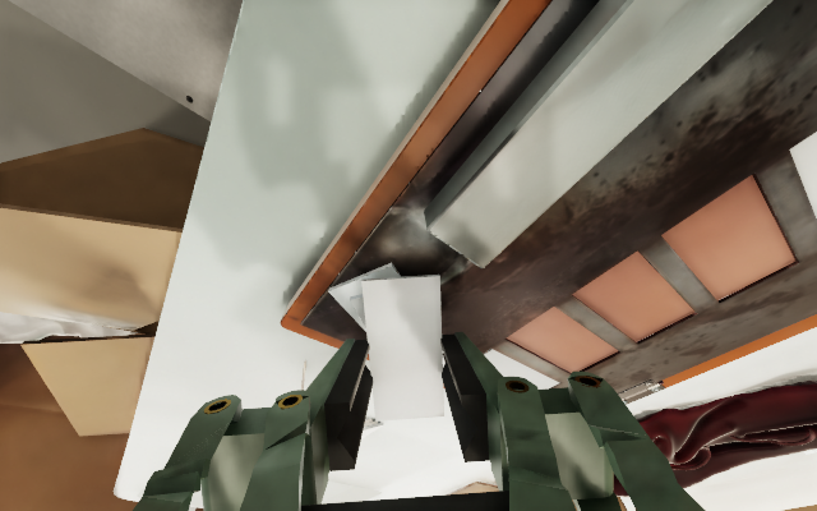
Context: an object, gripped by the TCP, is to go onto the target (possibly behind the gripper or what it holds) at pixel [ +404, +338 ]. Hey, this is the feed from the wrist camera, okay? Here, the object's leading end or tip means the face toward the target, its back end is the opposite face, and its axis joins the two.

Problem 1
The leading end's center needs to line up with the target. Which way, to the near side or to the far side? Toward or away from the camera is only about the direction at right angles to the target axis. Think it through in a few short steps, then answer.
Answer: Leading end at (405, 350), target at (404, 338)
Gap along the axis ≈ 15.9 mm
Pushed straight on, it lands at (404, 324)
Its miss has a component of 14.4 px to the near side
Scale that way ≈ 1.16 px/mm
Offset = 14.4 / 1.16 = 12.4 mm
Answer: far side
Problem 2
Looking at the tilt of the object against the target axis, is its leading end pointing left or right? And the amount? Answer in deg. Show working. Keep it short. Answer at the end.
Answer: Leading end at (405, 350)
10 mm back along its center line: (406, 363)
If it were straight, that would be at (406, 370)
The difference has a component of 0.0 px right
At about 2.22 px/mm, that's 0.0 / 2.22 = 0.0 mm
Its back end leans asin(0.0 / 10) = 0° that way
Answer: 0°
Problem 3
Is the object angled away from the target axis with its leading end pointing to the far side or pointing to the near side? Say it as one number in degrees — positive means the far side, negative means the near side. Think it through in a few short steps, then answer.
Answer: Leading end at (405, 350)
10 mm back along its center line: (406, 363)
If it were straight, that would be at (406, 370)
The difference has a component of 4.9 px to the near side
At about 1.24 px/mm, that's 4.9 / 1.24 = 4.0 mm
Its back end leans asin(4.0 / 10) = 24° that way, so its leading end points to the far side
Answer: +24
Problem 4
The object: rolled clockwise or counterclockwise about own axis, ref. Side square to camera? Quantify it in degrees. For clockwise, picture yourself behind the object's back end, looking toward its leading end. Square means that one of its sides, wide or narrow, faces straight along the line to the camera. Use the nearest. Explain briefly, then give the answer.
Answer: Across its leading end, its midline runs from (369, 353) to (441, 348)
Square to the camera, that would run from (369, 352) to (441, 349)
So it's rolled about 2° counterclockwise
Answer: counterclockwise, 2°
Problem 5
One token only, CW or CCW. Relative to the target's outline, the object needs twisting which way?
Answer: CCW
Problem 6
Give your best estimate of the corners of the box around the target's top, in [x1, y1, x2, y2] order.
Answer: [348, 284, 447, 378]
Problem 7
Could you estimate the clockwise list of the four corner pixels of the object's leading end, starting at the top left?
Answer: (362, 279), (439, 274), (443, 413), (376, 417)
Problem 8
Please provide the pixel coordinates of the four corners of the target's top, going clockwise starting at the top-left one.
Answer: (348, 299), (420, 284), (447, 368), (393, 378)
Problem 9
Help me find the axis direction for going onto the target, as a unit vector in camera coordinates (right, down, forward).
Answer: [-0.04, -0.59, 0.81]
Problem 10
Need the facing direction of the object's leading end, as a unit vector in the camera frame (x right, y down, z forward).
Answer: [-0.03, -0.22, 0.97]
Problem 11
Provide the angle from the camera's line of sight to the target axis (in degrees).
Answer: 54°
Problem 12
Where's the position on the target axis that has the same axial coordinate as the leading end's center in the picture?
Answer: (405, 365)
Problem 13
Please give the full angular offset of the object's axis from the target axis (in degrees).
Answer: 23°
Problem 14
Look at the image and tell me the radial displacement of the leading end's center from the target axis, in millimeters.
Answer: 12.4 mm
